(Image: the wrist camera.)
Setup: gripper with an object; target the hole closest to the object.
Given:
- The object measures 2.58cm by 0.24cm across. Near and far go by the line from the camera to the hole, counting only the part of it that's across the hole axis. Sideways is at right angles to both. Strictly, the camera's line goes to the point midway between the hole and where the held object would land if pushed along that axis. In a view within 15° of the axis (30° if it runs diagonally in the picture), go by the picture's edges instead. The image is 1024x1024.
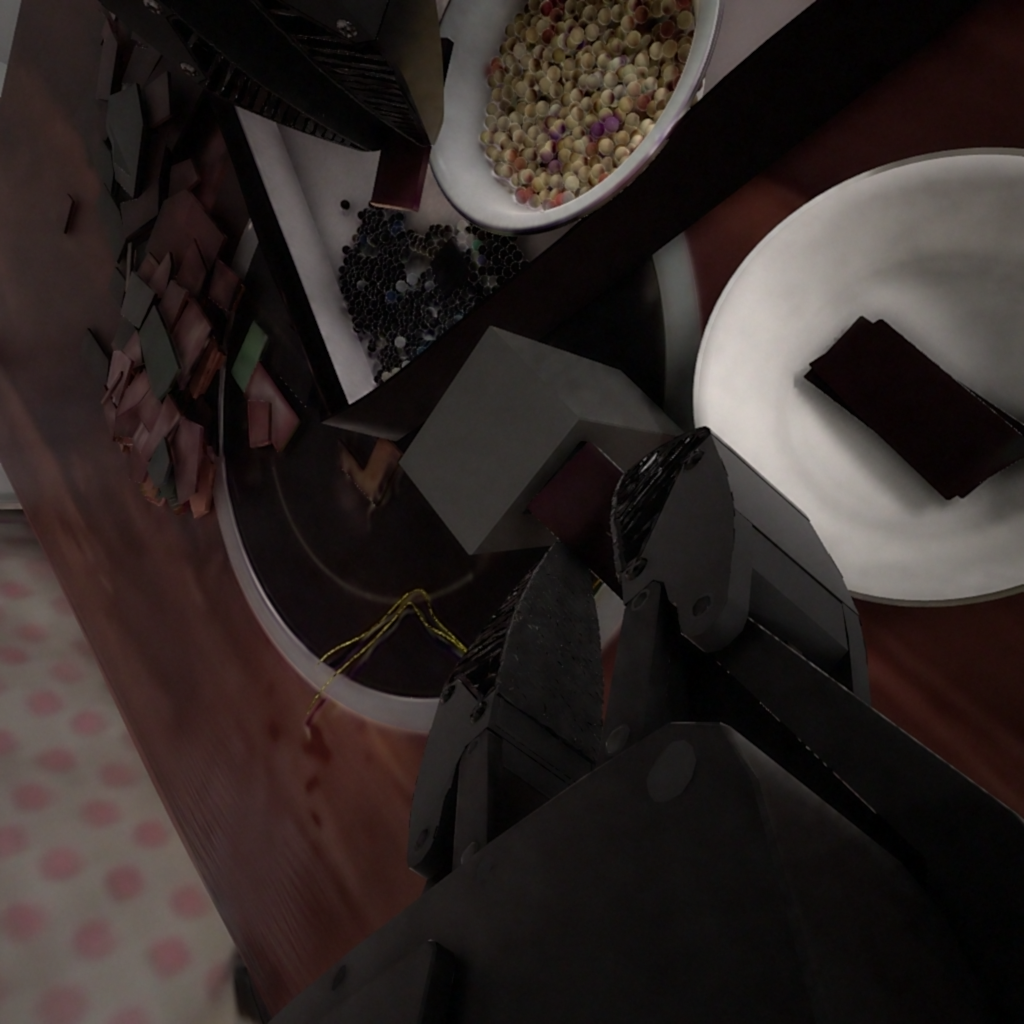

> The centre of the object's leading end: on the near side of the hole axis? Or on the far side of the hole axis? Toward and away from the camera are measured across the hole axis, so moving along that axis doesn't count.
Near side
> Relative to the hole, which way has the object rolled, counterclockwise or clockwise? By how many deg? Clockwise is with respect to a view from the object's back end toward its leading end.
14° clockwise
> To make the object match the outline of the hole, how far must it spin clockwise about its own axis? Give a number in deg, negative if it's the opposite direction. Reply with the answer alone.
-14
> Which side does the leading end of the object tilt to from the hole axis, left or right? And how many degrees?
4° left
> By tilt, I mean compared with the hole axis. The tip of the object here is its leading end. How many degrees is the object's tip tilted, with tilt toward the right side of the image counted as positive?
-4°
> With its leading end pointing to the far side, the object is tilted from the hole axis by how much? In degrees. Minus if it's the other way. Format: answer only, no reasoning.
-18
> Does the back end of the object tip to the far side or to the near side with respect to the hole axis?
Far side
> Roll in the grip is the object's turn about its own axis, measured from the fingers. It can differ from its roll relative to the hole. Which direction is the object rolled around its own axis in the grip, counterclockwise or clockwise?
Clockwise
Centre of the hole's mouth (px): [554, 478]
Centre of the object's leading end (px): [557, 473]
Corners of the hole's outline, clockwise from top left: [580, 440], [589, 441], [530, 514], [520, 514]
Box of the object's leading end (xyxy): [524, 439, 589, 506]
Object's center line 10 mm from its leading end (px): [582, 498]
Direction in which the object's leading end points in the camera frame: [-0.71, -0.70, 0.10]
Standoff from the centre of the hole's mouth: 1.7 mm
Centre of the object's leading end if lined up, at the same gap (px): [558, 483]
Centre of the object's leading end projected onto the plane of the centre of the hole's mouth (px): [553, 469]
